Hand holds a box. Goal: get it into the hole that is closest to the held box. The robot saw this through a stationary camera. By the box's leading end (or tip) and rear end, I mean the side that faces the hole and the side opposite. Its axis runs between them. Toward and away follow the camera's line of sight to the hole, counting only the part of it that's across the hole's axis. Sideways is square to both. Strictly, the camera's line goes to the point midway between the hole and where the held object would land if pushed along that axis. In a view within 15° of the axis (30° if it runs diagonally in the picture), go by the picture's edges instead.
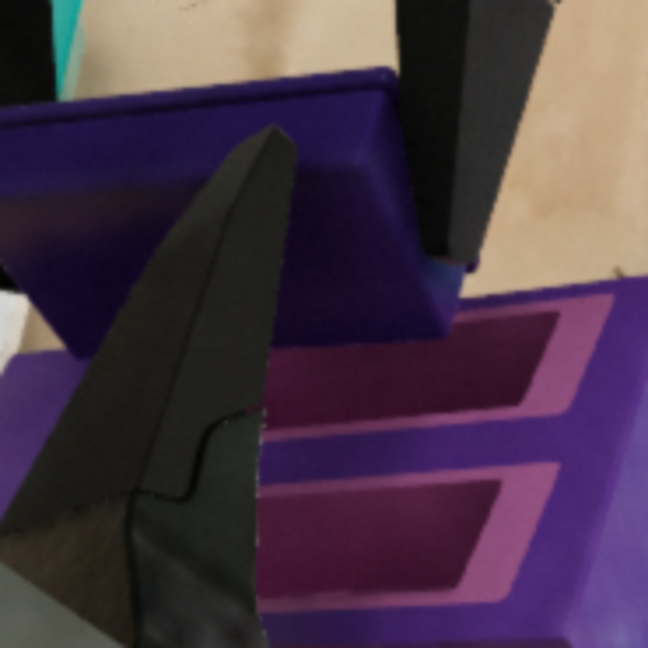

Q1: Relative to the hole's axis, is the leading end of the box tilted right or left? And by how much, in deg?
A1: 1° left

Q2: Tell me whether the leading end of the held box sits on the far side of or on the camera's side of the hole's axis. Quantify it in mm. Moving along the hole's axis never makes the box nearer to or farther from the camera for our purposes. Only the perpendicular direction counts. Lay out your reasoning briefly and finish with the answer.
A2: Leading end at [273, 315], hole at [347, 378]
Gap along the axis ≈ 10.8 mm
Pushed straight in, it lands at [310, 374]
Its miss has a component of 22.7 px away from the camera
Scale that way ≈ 4.16 px/mm
Offset = 22.7 / 4.16 = 5.5 mm
So: 5.5 mm to the far side

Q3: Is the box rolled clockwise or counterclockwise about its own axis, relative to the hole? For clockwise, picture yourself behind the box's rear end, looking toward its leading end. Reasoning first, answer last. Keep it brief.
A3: Across its leading end, its midline runs from [89, 327] to [471, 303]
Matched to the hole, that would run from [91, 321] to [469, 308]
So it's rolled about 2° counterclockwise
So: Counterclockwise

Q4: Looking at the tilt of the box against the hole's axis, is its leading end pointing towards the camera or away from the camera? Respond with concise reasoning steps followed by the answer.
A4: Leading end at [273, 315]
30 mm back along its center line: [169, 145]
If it were straight, that would be at [155, 130]
The difference has a component of 17.4 px towards the camera
At about 3.81 px/mm, that's 17.4 / 3.81 = 4.6 mm
Its rear end leans asin(4.6 / 30) = 9° that way, so its leading end points away from the camera
So: Away

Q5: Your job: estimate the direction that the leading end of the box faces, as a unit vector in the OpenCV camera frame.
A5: [0.26, 0.50, 0.83]
